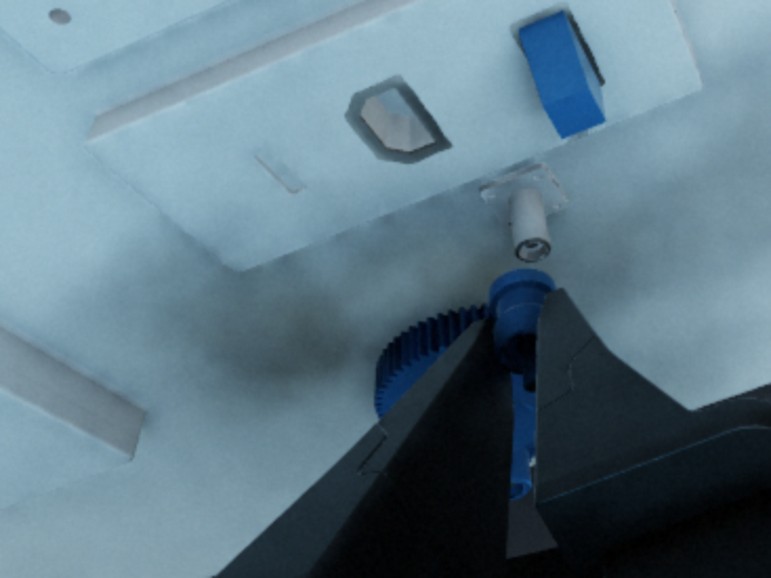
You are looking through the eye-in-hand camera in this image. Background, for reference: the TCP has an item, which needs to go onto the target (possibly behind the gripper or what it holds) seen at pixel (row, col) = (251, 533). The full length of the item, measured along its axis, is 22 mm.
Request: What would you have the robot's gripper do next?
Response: Swing the item's rear end 7.7° away from the camera, pivoting on its leading end. Move the item 3.7 mm right and 3.7 mm away from the camera. Then slide it straight on.

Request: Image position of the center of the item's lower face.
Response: [522, 291]

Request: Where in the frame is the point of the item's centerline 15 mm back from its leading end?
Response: [529, 352]

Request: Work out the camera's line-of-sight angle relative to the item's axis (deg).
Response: 49.5

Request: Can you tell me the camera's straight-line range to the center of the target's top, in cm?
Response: 18.3 cm

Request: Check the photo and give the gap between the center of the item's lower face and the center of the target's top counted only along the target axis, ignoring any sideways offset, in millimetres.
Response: 11.9

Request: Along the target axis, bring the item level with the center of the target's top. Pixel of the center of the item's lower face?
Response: [515, 244]

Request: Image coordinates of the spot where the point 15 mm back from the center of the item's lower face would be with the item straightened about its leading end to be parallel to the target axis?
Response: [531, 358]
